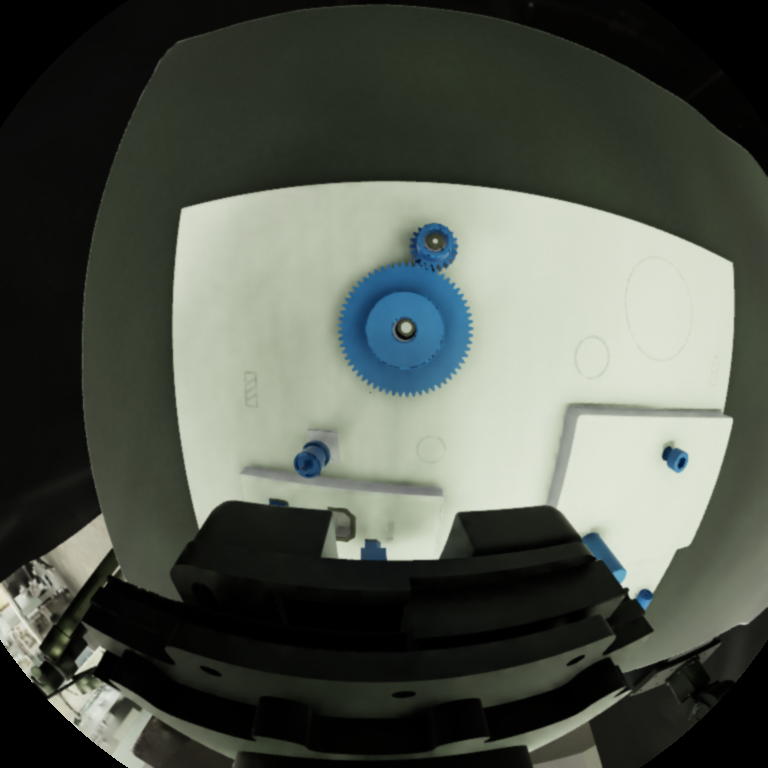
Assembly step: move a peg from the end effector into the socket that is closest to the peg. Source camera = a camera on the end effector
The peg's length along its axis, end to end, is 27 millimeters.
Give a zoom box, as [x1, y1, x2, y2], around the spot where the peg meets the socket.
[320, 490, 440, 610]
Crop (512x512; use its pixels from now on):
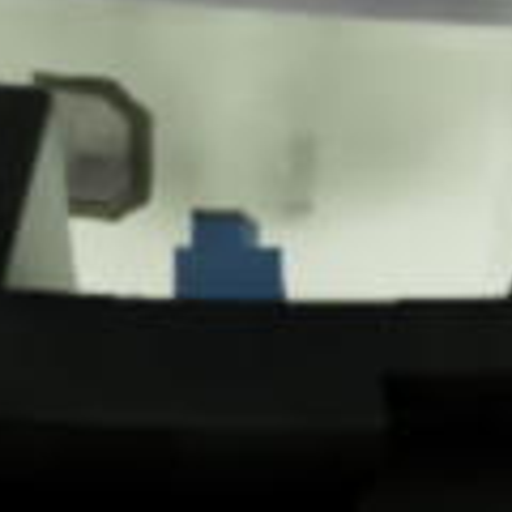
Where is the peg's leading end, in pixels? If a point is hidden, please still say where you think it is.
[224, 261]
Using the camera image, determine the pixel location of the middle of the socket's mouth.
[92, 152]
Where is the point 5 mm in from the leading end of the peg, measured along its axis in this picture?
[224, 286]
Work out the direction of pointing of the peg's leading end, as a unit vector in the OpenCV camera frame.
[-0.04, -0.15, 0.99]
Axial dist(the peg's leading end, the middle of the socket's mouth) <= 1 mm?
No
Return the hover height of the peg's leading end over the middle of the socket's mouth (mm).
13.0 mm
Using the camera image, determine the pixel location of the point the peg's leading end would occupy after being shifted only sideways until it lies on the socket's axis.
[70, 210]
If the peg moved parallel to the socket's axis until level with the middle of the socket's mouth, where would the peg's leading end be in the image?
[236, 200]
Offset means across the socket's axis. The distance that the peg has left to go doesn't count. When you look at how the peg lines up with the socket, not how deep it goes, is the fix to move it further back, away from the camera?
No
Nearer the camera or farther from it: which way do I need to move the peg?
Nearer the camera.
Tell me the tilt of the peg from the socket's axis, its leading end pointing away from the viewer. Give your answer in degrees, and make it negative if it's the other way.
3
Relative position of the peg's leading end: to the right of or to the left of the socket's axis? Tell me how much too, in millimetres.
Right, 19.9 mm
